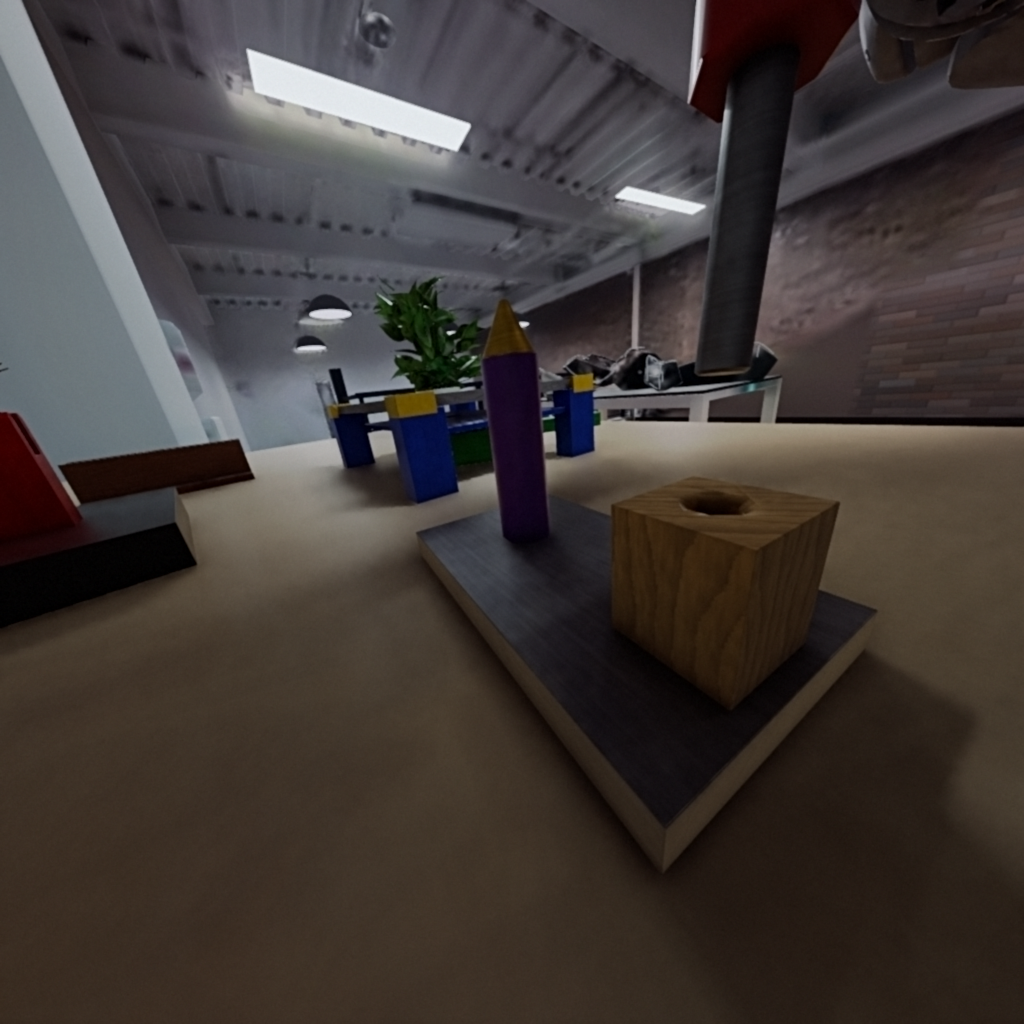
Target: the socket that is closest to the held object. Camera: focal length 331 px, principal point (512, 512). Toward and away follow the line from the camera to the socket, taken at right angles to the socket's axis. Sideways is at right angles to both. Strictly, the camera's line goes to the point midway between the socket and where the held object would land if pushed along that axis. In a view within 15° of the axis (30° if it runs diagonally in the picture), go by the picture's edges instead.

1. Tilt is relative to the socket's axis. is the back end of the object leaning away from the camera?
yes
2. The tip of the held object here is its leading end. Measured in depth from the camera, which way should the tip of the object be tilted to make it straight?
Away from the camera
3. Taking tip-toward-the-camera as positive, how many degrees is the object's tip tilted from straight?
5 degrees
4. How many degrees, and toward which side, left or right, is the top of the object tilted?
2 degrees, right
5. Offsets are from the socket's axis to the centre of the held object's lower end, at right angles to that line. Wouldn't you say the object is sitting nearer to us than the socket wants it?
Yes
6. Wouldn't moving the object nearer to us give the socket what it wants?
No
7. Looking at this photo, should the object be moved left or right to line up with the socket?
It should be moved right.
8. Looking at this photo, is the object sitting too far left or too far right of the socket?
It's sitting too far left.
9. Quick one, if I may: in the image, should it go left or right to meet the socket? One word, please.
right
